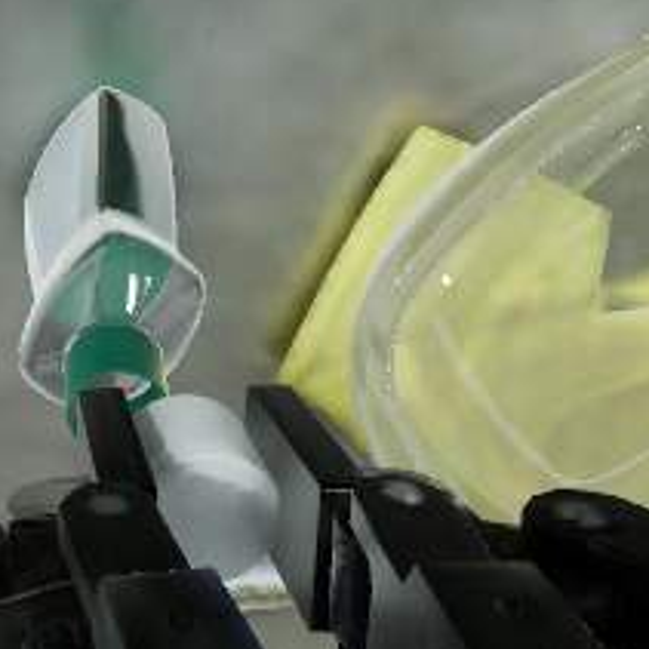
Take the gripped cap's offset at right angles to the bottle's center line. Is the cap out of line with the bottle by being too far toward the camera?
Yes
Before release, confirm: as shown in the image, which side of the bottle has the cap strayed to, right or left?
Right
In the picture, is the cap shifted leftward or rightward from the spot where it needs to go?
It's shifted rightward.
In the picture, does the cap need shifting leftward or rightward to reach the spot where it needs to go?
It needs shifting leftward.
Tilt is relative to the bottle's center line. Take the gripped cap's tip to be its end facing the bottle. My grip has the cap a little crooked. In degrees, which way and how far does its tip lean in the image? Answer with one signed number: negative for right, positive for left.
7°
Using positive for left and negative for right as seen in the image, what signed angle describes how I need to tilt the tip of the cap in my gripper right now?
-7°
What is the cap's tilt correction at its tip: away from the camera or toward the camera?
The tip needs 8° toward the camera.
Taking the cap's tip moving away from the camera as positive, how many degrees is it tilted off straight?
8°
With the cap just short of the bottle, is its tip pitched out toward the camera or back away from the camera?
Back away from the camera
